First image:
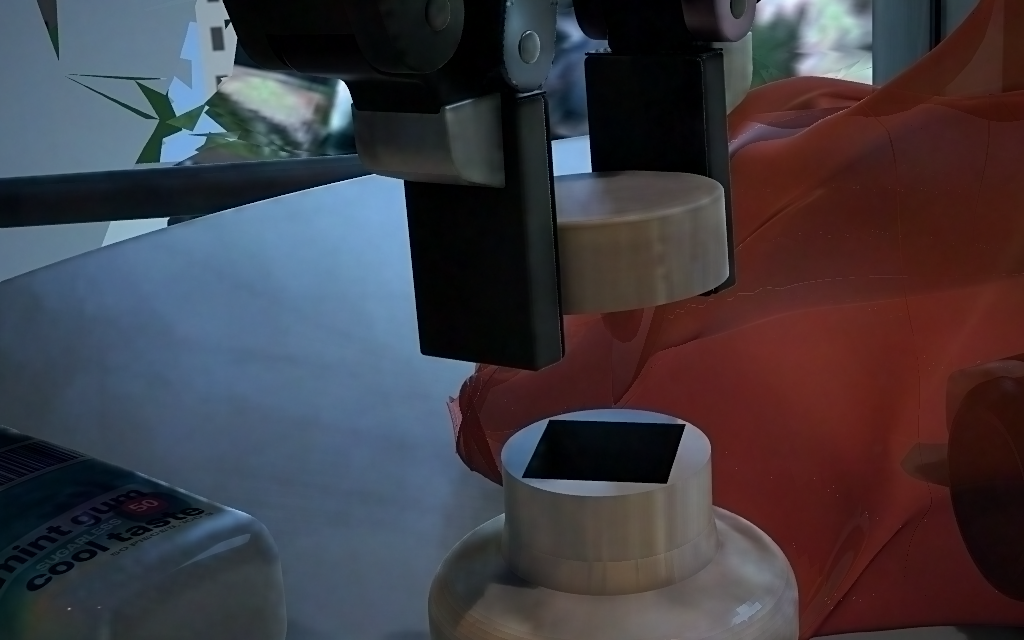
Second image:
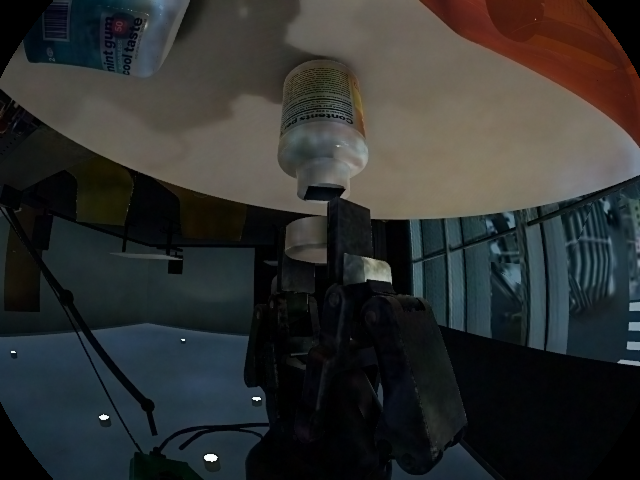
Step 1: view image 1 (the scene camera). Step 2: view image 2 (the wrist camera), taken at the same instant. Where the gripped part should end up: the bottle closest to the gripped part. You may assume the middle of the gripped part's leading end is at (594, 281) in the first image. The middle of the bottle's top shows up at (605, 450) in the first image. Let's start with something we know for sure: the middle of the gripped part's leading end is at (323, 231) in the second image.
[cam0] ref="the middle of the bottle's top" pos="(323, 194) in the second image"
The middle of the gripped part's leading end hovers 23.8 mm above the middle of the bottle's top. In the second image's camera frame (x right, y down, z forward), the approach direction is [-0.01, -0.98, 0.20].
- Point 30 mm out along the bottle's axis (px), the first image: (597, 257)
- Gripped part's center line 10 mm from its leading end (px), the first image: (589, 214)
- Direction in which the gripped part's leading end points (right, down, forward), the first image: [0.09, 0.97, 0.24]
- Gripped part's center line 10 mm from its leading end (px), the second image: (323, 249)
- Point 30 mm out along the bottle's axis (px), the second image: (324, 245)
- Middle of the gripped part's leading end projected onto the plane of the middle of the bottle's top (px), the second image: (323, 189)
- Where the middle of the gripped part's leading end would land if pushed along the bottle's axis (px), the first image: (601, 430)
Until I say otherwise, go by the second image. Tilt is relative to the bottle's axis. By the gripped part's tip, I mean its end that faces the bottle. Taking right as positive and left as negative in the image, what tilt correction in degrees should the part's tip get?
-2°
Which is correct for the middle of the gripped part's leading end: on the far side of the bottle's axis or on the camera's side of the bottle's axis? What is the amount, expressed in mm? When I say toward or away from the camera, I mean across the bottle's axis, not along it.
Camera's side, 7.4 mm
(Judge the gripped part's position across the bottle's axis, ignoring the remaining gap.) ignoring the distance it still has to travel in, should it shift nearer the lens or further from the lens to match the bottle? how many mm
further from the lens, 7.4 mm
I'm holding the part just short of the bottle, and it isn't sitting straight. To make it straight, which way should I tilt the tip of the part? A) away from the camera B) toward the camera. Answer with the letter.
B
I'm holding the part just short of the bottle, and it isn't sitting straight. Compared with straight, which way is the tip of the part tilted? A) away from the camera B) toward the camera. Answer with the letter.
A
